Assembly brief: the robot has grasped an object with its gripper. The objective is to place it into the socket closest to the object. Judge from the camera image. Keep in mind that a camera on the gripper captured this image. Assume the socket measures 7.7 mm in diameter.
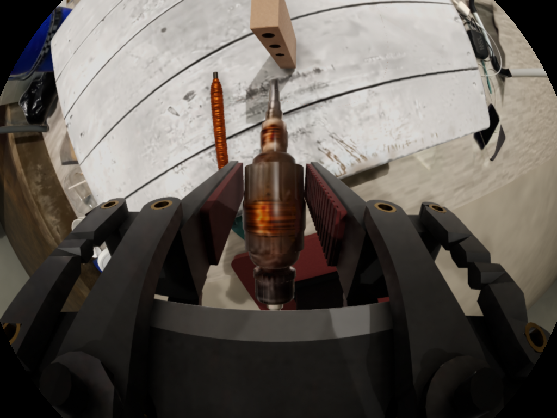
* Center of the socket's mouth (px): (274, 46)
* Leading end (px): (274, 80)
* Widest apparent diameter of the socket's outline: 11 px
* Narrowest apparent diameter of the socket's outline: 4 px
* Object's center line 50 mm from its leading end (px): (274, 152)
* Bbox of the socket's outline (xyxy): [269, 44, 280, 48]
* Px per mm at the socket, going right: 1.5
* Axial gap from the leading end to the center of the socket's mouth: 0.0261 m
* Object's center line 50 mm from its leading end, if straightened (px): (273, 153)
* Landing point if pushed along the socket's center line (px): (275, 45)

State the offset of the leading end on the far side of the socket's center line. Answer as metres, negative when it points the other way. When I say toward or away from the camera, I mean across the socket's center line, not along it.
-0.0026

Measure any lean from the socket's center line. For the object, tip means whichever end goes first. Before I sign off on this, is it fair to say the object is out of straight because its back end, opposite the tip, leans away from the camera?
No

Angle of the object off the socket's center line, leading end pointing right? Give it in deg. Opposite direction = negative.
-1

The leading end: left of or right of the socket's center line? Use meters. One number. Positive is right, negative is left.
0.0000
